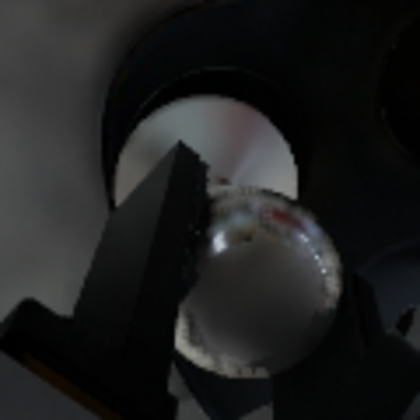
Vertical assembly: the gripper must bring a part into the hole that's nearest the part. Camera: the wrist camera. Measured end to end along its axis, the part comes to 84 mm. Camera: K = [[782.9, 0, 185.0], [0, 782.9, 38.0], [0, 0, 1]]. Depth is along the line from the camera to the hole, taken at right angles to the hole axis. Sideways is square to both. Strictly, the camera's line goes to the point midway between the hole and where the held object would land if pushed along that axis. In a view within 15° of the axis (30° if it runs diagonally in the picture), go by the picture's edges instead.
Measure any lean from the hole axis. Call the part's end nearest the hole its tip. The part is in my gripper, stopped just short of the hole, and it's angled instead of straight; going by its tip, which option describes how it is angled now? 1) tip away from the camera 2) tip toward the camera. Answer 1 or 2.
1
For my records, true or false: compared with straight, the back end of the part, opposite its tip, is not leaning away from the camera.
True
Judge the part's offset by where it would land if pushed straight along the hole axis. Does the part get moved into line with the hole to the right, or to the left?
right
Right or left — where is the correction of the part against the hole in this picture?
Right
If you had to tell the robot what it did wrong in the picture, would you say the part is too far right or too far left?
I'd say it's too far left.
